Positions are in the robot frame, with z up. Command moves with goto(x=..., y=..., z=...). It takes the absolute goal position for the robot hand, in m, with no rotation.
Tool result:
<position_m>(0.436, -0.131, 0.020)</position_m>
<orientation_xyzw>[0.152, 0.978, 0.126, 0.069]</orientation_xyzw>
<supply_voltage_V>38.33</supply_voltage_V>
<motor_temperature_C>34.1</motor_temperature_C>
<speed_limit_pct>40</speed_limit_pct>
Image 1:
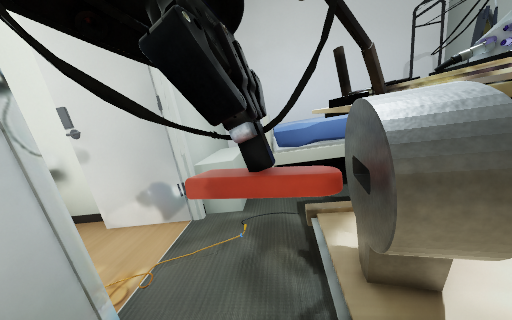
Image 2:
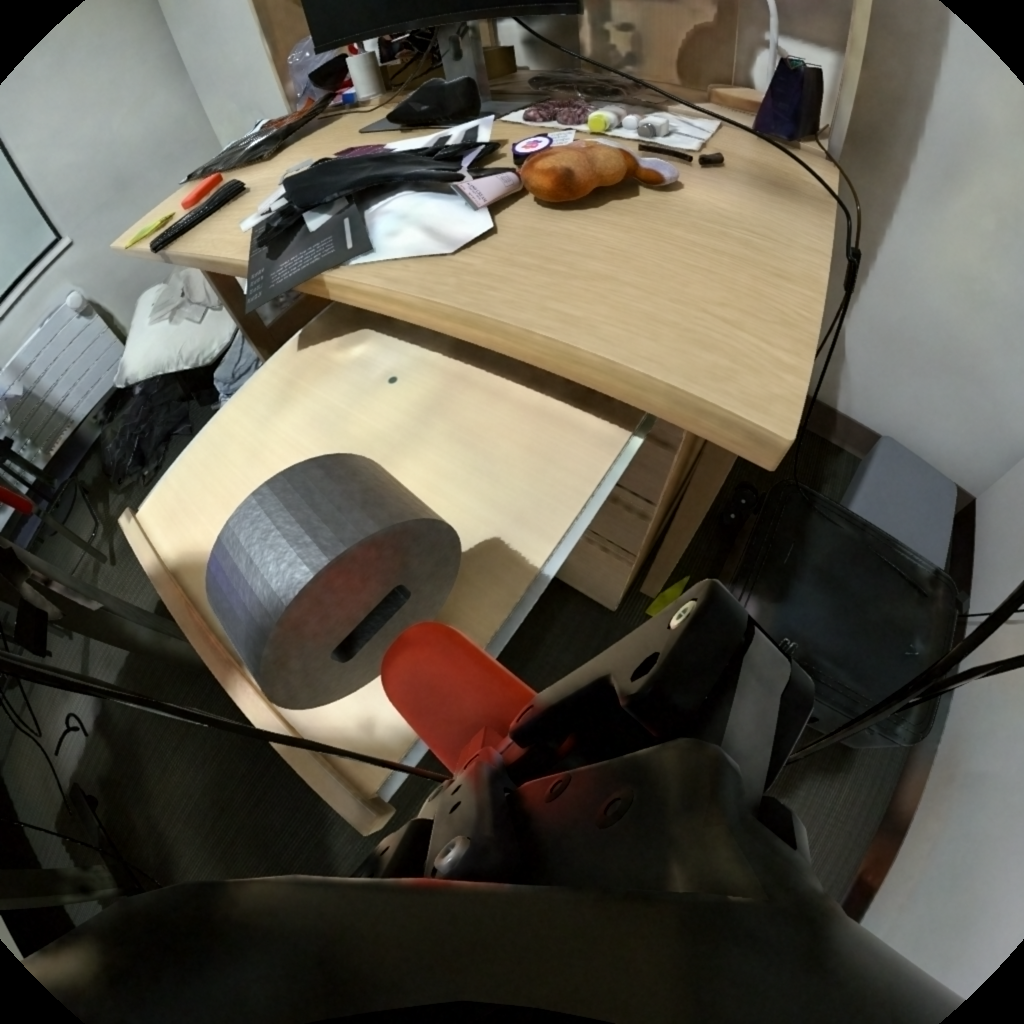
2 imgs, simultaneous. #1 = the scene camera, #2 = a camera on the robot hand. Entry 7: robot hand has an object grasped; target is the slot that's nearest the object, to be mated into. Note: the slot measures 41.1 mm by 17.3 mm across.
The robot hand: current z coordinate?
0.020 m

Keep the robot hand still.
goto(x=0.436, y=-0.131, z=0.020)

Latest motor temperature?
34.1 C
